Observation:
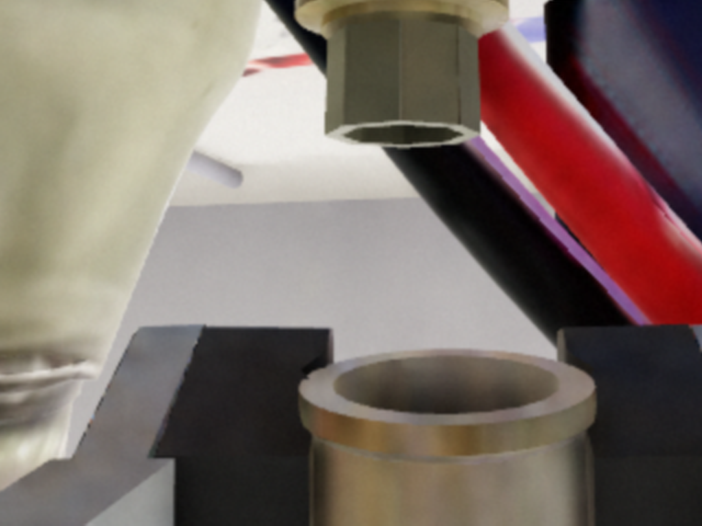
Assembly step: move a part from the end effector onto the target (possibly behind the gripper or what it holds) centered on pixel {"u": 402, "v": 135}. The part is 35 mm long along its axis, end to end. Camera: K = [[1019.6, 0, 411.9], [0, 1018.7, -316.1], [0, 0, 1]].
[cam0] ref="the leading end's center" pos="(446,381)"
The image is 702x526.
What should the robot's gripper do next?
Swing the part's rear end 10° toward the camera, pivoting on its leading end. Move the part 3.2 mm left and 14.3 mm away from the camera. Then slide it straight on.

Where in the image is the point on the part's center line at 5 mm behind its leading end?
(448,472)

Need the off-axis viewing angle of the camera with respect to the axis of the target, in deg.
81°

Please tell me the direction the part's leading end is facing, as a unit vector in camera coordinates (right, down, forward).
[-0.01, -0.93, 0.38]

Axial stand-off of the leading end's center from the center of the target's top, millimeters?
17.5 mm

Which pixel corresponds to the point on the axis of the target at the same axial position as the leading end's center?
(402,375)

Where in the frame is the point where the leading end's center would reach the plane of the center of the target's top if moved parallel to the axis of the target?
(441,103)
